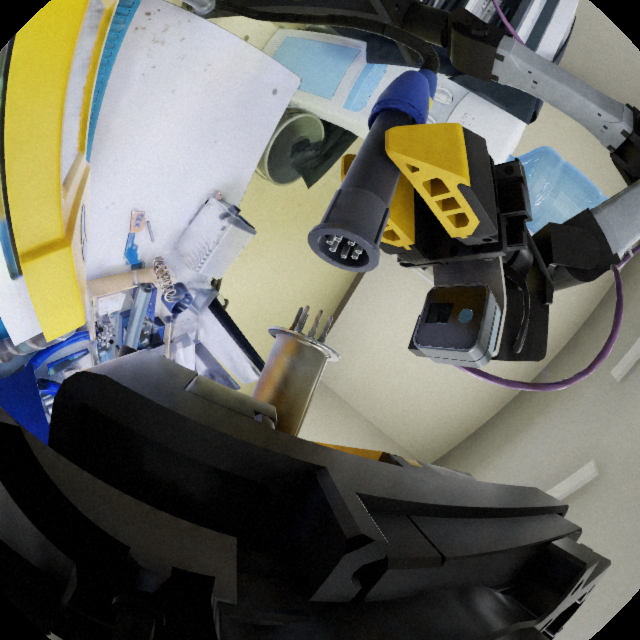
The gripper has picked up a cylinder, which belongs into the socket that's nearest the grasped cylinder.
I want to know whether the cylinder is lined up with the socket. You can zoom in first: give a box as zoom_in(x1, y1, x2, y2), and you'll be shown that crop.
zoom_in(190, 170, 470, 450)
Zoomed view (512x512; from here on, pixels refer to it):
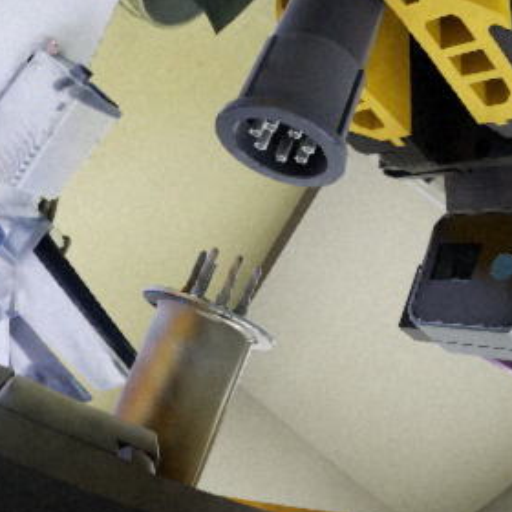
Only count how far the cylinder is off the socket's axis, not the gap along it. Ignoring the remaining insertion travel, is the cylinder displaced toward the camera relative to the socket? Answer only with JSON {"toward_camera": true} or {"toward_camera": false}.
{"toward_camera": false}
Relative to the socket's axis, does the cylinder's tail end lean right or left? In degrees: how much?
0.2° right
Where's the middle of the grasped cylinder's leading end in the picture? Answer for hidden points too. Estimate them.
[232, 262]
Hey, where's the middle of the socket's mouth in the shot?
[278, 150]
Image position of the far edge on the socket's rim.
[270, 170]
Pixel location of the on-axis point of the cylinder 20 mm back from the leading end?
[195, 350]
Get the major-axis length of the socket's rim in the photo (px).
99
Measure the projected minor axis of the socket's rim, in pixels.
47
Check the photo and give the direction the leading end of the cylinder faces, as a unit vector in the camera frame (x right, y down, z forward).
[0.36, -0.89, 0.28]
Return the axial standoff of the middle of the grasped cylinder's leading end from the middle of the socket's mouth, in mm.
25
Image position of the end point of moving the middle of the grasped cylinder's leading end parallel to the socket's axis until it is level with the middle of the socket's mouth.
[273, 163]
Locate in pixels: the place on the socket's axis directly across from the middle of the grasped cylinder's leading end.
[235, 253]
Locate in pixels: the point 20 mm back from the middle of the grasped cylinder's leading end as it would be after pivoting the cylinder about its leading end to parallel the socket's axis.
[195, 350]
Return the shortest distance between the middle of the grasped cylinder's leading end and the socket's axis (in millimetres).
7
